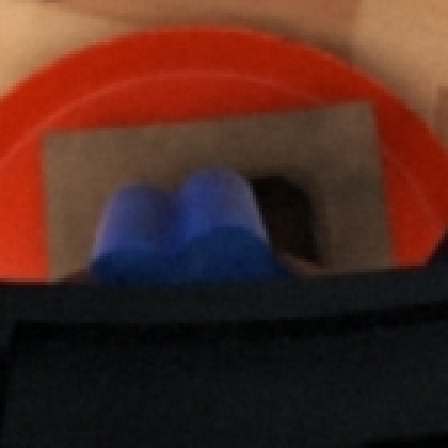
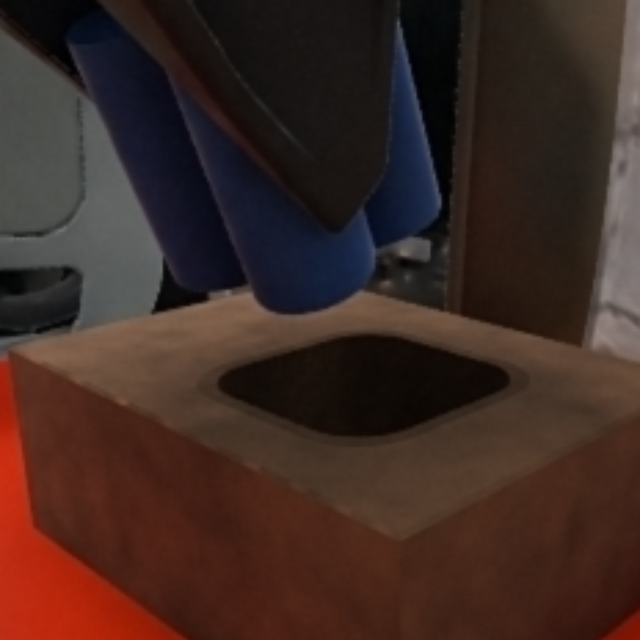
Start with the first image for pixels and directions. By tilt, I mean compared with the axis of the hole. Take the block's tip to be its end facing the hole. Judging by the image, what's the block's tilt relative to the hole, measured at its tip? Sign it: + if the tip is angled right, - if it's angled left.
-6°
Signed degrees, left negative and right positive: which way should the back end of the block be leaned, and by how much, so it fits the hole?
-6°
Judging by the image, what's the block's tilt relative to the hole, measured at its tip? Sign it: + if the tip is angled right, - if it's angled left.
-6°
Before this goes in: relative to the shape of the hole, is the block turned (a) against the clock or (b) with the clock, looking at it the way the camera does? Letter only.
a
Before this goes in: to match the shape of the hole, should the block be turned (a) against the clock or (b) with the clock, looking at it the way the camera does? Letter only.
b
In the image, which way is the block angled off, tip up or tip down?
Tip up
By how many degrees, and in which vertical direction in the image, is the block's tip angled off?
22° up
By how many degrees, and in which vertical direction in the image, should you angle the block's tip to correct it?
22° down
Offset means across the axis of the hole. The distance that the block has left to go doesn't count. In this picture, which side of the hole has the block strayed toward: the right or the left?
It has strayed toward the left.
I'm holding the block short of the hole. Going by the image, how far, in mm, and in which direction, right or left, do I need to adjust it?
15.0 mm, right
